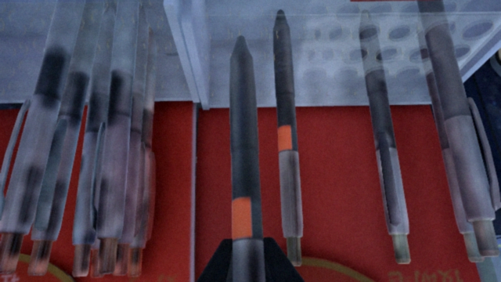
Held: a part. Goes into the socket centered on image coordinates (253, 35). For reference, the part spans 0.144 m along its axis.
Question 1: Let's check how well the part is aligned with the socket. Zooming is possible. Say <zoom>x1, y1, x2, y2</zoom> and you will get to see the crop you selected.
<zoom>190, 10, 300, 120</zoom>
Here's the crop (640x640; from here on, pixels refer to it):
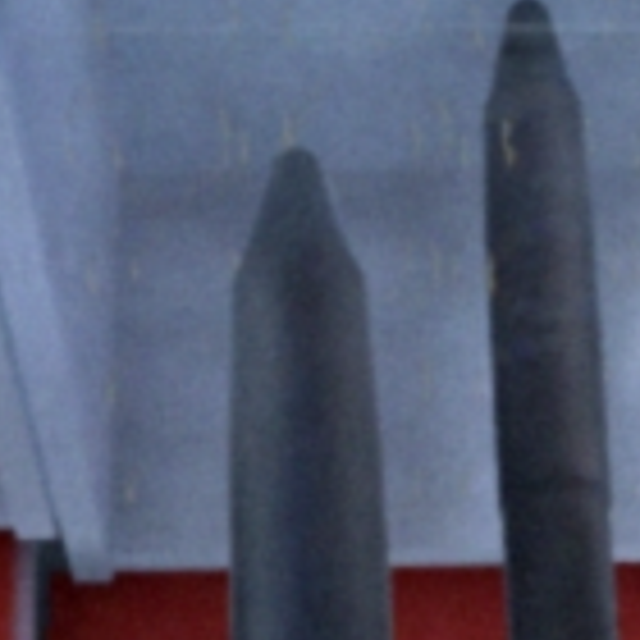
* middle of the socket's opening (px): (367, 145)
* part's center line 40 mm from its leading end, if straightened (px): (303, 623)
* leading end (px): (295, 157)
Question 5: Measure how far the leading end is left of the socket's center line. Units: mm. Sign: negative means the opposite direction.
5.6
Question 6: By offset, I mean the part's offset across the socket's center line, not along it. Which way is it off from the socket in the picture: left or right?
Left
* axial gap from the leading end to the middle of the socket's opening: 3.4 mm
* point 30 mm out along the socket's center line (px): (379, 474)
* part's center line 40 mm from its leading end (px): (310, 595)
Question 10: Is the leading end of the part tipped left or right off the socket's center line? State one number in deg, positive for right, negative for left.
-0.8
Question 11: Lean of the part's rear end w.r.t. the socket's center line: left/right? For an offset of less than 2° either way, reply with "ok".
ok
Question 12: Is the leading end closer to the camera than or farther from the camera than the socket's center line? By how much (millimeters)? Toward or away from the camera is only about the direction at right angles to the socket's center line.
closer, 2.8 mm
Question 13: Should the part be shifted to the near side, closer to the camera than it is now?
No
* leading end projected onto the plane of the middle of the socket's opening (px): (294, 122)
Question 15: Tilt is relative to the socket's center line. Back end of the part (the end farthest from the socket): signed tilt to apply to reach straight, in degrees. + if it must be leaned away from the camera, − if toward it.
5.3°
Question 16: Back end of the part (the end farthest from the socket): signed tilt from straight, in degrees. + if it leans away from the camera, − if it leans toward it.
-5.3°
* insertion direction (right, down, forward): [-0.03, -0.91, 0.40]
